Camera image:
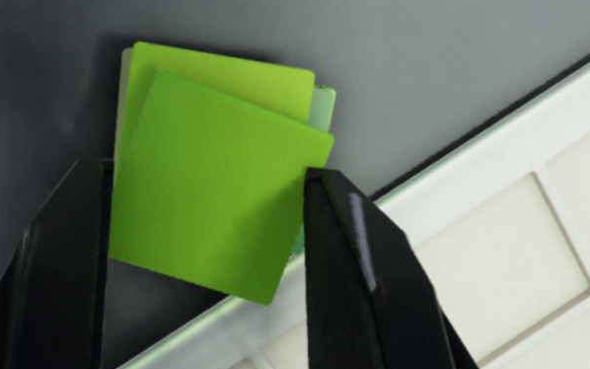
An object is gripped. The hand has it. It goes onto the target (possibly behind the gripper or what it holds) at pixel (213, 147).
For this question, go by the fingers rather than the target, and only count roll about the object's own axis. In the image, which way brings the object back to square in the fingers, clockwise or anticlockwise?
anticlockwise

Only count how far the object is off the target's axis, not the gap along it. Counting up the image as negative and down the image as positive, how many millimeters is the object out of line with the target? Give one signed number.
+5.3 mm

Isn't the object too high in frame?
No

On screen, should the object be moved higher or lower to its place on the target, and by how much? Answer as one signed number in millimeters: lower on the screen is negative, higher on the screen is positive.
+5.3 mm

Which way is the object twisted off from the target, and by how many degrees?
Clockwise, 12°
